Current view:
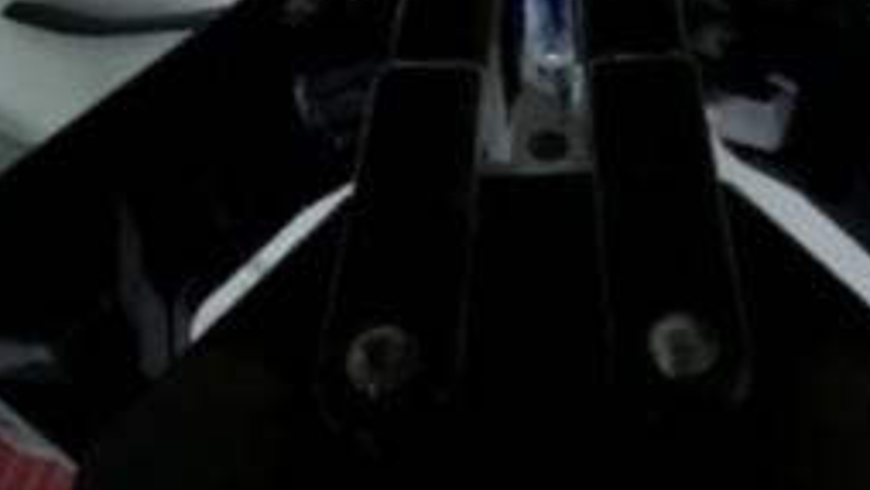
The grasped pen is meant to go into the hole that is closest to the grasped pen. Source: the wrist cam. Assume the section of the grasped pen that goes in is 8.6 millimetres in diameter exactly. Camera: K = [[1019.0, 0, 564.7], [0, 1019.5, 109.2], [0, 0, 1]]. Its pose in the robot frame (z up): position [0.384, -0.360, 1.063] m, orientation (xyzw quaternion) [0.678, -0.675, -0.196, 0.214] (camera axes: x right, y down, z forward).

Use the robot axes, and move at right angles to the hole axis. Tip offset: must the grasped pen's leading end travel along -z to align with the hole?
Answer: no
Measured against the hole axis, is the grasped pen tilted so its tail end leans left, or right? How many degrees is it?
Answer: 2 degrees left
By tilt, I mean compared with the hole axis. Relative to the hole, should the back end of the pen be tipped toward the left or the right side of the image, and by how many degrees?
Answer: Toward the right side, 2 degrees
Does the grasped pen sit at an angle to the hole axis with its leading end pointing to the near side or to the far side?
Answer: far side
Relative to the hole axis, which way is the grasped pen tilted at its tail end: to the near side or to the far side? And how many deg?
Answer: 16 degrees to the near side
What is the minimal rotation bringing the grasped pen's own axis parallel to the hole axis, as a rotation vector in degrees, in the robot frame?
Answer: [1, 16, -3]
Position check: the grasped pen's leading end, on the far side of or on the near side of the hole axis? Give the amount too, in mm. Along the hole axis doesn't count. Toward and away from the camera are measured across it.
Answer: 5.0 mm to the far side
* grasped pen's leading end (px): [562, 123]
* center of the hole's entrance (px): [548, 146]
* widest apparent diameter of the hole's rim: 42 px
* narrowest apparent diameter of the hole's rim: 33 px
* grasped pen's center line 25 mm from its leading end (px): [560, 86]
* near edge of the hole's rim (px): [548, 163]
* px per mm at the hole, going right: 3.7
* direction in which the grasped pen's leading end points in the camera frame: [0.03, 0.38, 0.92]
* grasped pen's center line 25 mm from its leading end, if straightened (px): [564, 62]
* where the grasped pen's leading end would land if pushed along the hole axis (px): [562, 131]
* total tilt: 16 degrees
